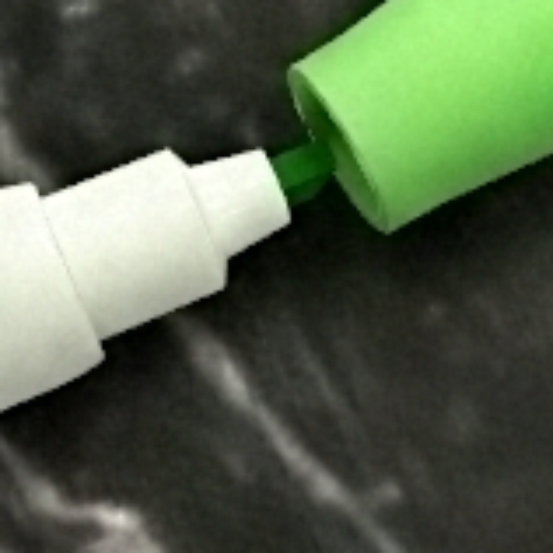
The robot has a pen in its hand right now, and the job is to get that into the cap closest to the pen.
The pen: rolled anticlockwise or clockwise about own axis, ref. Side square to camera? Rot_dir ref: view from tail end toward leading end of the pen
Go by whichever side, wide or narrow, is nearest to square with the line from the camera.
Anticlockwise

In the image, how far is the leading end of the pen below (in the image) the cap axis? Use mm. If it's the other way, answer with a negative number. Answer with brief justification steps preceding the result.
Leading end at [332, 157], cap at [336, 151]
Gap along the axis ≈ 0.5 mm
Pushed straight in, it lands at [337, 154]
Its miss has a component of 3.1 px toward the bottom of the picture
Scale that way ≈ 12.41 px/mm
Offset = 3.1 / 12.41 = 0.2 mm
So: +0.2

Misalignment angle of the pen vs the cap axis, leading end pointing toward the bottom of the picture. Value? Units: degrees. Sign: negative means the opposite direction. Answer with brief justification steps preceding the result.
Leading end at [332, 157]
20 mm back along its center line: [102, 251]
If it were straight, that would be at [119, 283]
The difference has a component of 35.8 px toward the top of the picture
At about 12.51 px/mm, that's 35.8 / 12.51 = 2.9 mm
Its tail end leans asin(2.9 / 20) = 8° that way, so its leading end points toward the bottom of the picture
So: +8
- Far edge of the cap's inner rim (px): [325, 158]
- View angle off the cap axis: 80 degrees
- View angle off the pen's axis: 83 degrees
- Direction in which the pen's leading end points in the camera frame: [0.92, -0.38, 0.06]
